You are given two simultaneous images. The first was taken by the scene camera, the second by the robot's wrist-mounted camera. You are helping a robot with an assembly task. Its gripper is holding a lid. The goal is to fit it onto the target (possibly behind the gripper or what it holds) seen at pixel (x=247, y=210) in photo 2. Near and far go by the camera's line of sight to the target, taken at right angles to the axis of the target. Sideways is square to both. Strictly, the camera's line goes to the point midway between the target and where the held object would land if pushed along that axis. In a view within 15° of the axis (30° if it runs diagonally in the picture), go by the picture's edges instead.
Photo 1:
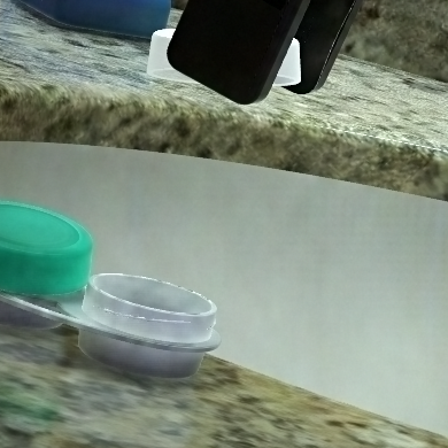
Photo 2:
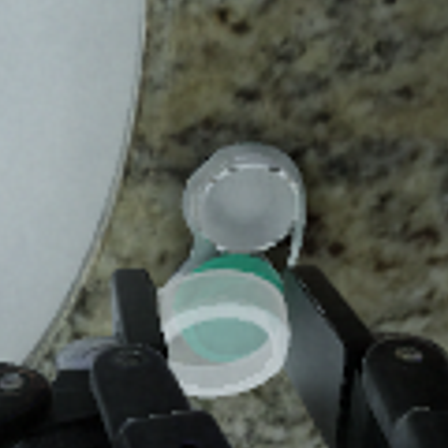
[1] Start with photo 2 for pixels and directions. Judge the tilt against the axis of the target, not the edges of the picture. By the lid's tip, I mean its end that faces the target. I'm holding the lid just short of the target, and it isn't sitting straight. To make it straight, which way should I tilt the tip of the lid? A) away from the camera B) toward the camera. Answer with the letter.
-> A
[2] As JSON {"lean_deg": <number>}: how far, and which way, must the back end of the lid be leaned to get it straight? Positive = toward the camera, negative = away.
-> {"lean_deg": 10}
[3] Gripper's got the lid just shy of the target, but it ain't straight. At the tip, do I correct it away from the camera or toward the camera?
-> Away
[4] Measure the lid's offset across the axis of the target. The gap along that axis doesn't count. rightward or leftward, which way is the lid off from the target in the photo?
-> leftward
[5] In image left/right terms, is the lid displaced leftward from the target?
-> Yes
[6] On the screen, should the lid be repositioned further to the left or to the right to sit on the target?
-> It should be repositioned further to the right.
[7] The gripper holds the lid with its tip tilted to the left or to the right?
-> The tip is tilted to the right.
